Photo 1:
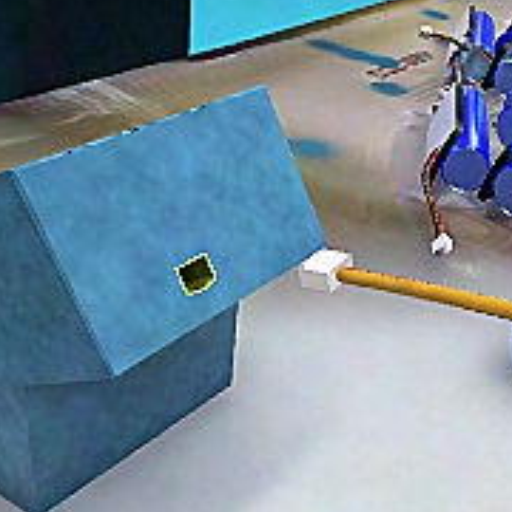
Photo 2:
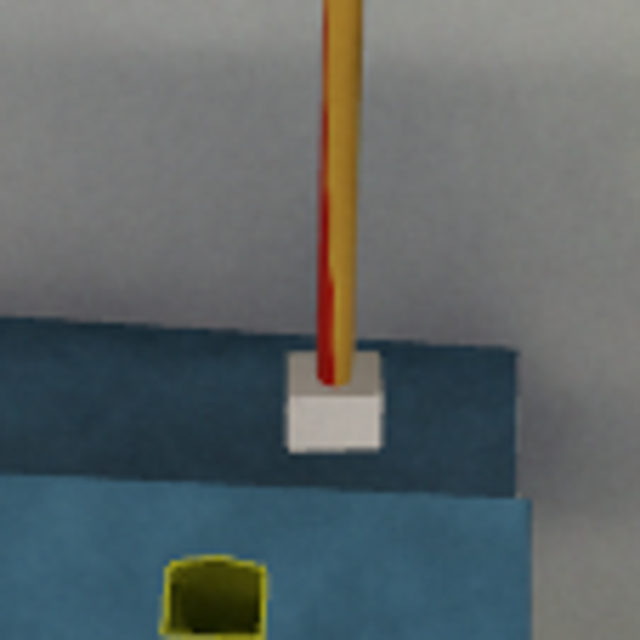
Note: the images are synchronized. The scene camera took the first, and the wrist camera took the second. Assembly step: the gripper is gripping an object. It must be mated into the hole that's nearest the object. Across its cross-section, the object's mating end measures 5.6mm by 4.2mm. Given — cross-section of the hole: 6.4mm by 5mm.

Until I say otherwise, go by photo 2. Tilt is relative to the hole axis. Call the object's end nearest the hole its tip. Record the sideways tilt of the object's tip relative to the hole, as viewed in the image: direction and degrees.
Left, 2°

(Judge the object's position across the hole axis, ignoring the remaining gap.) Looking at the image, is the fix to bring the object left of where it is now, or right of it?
The fix is to bring it left.

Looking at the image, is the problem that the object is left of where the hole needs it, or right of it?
It's right of it.

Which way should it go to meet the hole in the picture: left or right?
Left

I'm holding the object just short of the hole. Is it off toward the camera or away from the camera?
It's off toward the camera.

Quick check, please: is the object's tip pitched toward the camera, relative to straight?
Yes

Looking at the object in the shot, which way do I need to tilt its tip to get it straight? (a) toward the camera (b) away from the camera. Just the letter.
b
